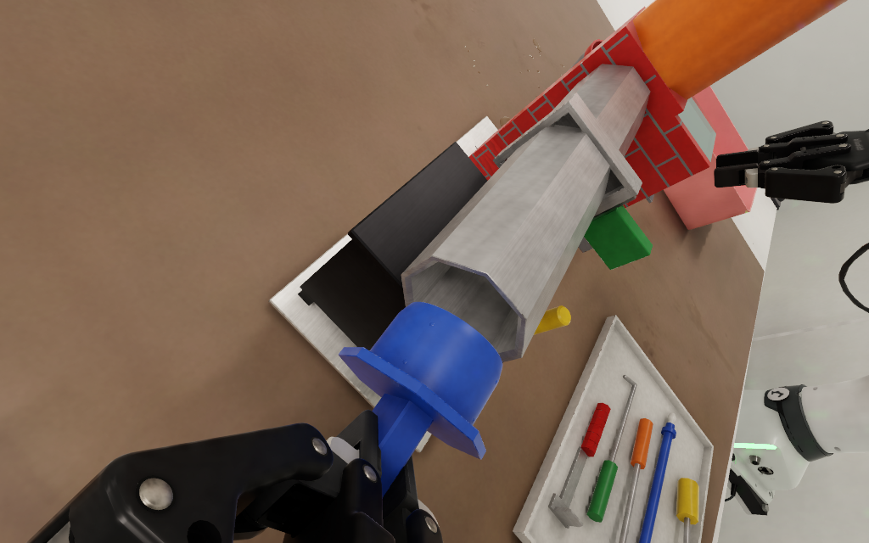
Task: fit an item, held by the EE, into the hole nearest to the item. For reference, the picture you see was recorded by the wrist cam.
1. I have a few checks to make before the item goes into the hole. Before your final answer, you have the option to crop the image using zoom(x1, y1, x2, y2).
zoom(330, 190, 590, 450)
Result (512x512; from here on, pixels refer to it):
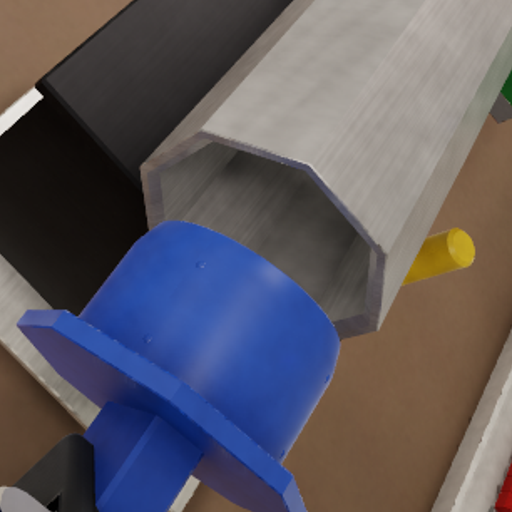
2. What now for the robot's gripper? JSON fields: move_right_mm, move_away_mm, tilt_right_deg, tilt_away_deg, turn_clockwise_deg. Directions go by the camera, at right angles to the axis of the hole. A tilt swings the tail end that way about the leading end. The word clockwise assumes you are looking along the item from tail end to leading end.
{"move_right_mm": -3.2, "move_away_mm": 0.3, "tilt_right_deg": 0, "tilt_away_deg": -16, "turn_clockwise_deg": 0}
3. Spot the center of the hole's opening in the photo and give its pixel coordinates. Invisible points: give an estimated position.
[255, 247]
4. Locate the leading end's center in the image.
[244, 290]
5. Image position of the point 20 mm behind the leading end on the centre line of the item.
[190, 370]
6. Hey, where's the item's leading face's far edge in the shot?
[226, 315]
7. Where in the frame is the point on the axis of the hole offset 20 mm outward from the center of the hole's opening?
[210, 312]
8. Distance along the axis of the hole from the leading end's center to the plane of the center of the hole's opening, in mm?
11.1 mm
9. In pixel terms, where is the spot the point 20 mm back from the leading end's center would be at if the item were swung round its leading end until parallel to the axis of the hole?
[196, 361]
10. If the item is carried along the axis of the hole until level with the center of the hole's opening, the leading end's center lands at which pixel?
[268, 255]
